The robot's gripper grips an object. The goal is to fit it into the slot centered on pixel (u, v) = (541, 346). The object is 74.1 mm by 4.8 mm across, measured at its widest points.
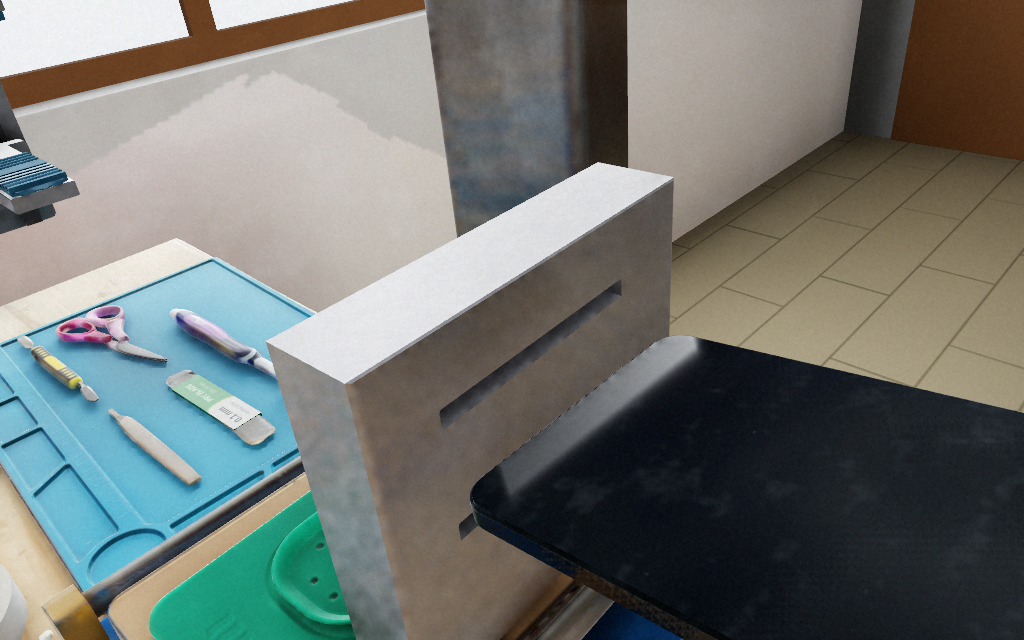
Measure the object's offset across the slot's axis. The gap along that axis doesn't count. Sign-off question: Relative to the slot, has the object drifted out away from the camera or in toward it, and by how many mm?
In toward the camera, 17 mm
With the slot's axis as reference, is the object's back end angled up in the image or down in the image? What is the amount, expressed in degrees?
Up, 4°
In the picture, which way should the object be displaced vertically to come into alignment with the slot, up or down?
Up
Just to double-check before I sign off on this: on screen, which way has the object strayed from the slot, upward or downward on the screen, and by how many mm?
Downward, 11 mm
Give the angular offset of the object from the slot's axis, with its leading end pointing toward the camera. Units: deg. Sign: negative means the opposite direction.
-7
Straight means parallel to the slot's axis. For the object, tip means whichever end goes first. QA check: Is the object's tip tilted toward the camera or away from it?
The tip is tilted 7° away from the camera.
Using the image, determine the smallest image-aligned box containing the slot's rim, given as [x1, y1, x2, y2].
[438, 278, 621, 430]
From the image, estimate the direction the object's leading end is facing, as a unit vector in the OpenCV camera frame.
[-0.71, -0.19, 0.68]
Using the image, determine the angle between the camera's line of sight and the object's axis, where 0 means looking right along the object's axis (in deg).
54°
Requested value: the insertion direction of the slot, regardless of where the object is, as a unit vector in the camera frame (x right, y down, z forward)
[-0.76, -0.28, 0.59]
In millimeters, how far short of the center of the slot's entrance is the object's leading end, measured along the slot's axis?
27 mm
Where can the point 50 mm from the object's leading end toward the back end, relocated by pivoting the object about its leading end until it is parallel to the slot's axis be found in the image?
(795, 507)
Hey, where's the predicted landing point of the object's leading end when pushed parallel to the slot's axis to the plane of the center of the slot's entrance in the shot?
(489, 372)
